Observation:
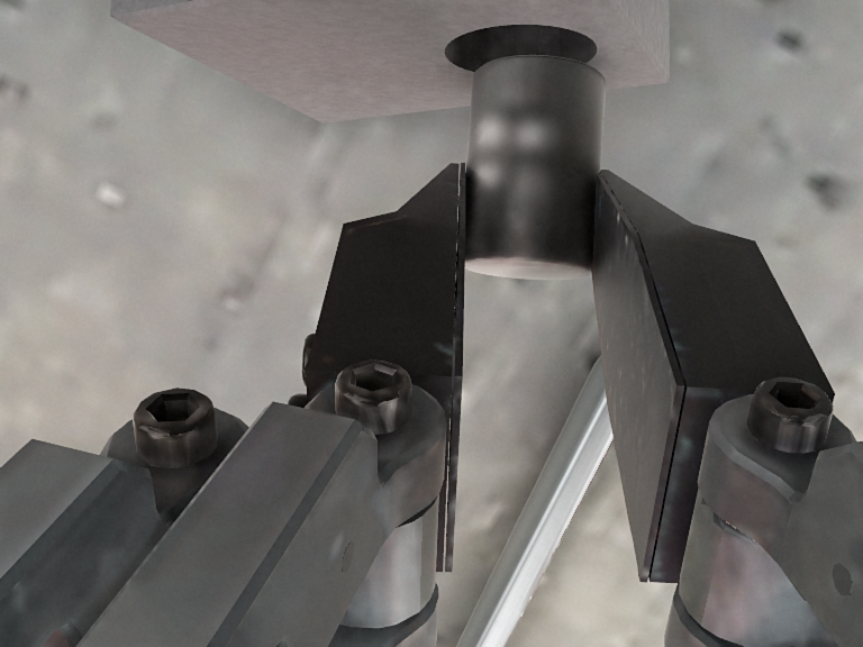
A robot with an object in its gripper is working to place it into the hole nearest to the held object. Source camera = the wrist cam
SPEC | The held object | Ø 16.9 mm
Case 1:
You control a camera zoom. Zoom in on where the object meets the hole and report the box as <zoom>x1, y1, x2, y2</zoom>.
<zoom>340, 0, 690, 350</zoom>
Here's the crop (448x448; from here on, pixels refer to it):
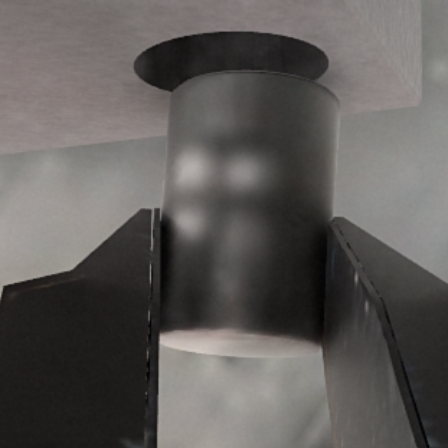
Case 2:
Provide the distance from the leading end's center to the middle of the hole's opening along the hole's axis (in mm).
1.2
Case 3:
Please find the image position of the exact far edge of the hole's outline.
(231, 98)
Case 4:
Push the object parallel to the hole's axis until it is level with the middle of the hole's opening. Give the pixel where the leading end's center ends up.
(255, 85)
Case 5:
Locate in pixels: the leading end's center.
(255, 97)
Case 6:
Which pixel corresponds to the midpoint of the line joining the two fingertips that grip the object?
(237, 236)
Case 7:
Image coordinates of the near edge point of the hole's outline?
(229, 31)
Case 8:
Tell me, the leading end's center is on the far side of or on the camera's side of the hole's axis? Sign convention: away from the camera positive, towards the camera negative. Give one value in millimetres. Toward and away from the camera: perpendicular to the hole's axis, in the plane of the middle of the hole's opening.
5.6
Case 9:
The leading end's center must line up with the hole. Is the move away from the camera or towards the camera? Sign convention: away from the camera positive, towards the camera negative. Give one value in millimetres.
-5.6
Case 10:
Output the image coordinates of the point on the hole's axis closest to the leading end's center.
(230, 79)
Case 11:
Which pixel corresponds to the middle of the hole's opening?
(230, 67)
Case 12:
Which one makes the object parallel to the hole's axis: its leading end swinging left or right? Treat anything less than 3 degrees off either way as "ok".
Left
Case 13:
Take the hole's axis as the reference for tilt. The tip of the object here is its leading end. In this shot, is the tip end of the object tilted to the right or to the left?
It's tilted to the right.
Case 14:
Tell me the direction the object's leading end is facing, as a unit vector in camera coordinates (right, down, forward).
[0.08, -0.99, 0.08]
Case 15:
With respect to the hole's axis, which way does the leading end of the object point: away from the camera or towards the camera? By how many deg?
1 degree away
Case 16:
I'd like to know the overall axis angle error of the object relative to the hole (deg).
4
